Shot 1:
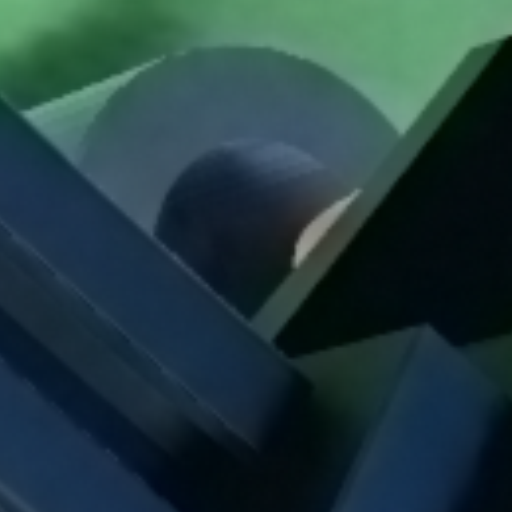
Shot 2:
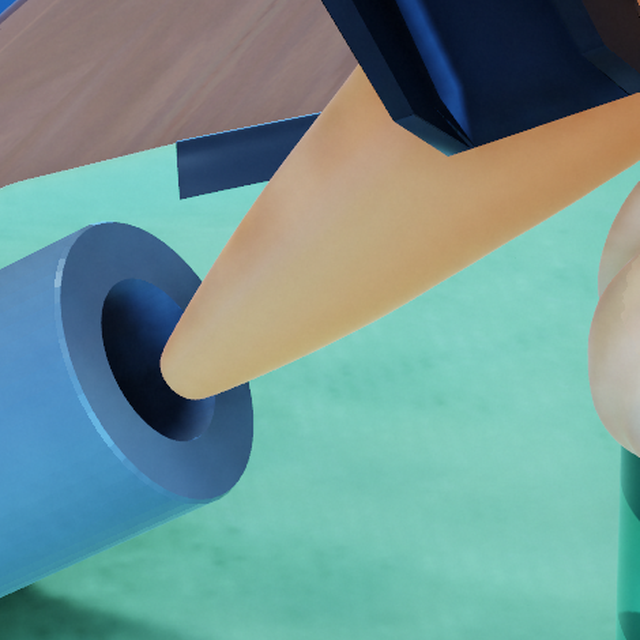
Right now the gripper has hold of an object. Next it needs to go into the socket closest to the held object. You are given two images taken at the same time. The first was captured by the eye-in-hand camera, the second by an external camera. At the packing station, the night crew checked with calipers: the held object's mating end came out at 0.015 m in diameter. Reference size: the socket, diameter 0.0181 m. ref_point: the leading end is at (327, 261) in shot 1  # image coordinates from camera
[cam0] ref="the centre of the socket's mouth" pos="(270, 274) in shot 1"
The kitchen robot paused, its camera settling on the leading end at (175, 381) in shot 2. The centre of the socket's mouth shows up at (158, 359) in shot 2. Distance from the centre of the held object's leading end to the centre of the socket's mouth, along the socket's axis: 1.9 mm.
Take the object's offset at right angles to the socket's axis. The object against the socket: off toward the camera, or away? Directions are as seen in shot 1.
away
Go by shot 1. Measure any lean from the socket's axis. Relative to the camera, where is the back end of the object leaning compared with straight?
Toward the camera
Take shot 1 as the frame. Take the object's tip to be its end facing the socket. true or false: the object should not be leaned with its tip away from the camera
true
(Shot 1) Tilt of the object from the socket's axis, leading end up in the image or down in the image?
Up
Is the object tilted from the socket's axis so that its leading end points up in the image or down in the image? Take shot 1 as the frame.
Up
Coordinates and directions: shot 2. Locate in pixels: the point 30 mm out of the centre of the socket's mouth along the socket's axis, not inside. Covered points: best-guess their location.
(388, 250)
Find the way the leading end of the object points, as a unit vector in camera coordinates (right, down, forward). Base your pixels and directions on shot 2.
[-0.59, 0.55, 0.59]
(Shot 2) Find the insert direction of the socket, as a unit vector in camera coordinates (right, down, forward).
[-0.72, 0.37, 0.59]
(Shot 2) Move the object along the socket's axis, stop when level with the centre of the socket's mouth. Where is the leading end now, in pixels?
(161, 388)
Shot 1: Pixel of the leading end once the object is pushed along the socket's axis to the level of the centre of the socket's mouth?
(310, 266)
